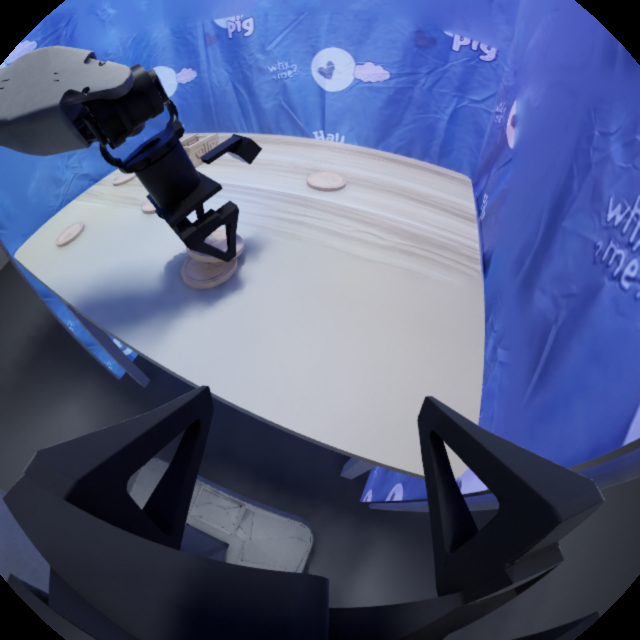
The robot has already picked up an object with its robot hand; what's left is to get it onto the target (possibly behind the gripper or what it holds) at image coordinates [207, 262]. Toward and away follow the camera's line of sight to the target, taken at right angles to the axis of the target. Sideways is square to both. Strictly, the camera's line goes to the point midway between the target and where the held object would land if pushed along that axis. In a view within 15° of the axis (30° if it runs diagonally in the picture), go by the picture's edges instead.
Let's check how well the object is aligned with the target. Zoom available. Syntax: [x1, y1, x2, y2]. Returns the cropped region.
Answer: [160, 180, 310, 330]
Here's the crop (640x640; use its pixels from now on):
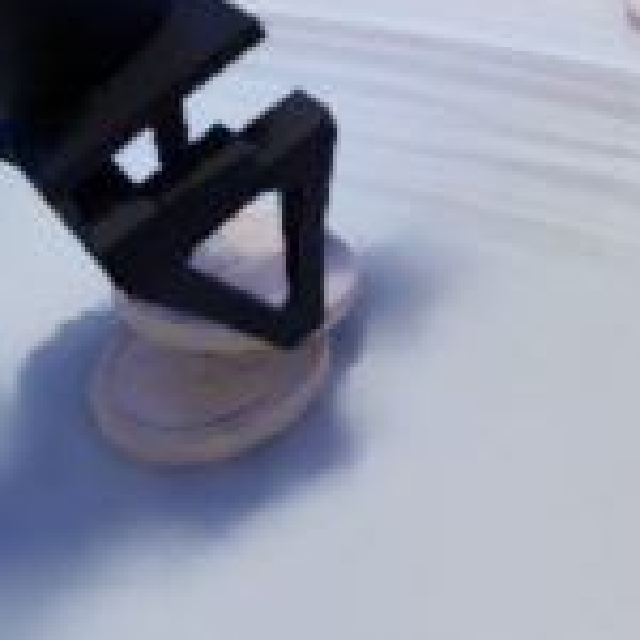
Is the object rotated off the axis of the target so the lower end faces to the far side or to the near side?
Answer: near side
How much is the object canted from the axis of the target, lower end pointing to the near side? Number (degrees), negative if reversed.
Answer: 5.7
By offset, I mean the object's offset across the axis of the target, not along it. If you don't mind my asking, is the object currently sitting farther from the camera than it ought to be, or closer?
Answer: farther
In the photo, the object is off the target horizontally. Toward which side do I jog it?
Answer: The left side
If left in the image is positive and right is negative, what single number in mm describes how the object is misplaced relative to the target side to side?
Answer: -15 mm
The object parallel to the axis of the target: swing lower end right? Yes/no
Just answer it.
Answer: yes
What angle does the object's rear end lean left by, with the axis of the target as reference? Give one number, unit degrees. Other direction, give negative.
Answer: -13.8
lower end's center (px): (234, 288)
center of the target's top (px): (204, 353)
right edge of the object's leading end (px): (353, 277)
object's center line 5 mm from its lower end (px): (234, 274)
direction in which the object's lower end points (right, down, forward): [-0.21, 0.72, 0.66]
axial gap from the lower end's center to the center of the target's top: 12 mm
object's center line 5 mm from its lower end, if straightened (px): (231, 276)
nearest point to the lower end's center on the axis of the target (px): (195, 325)
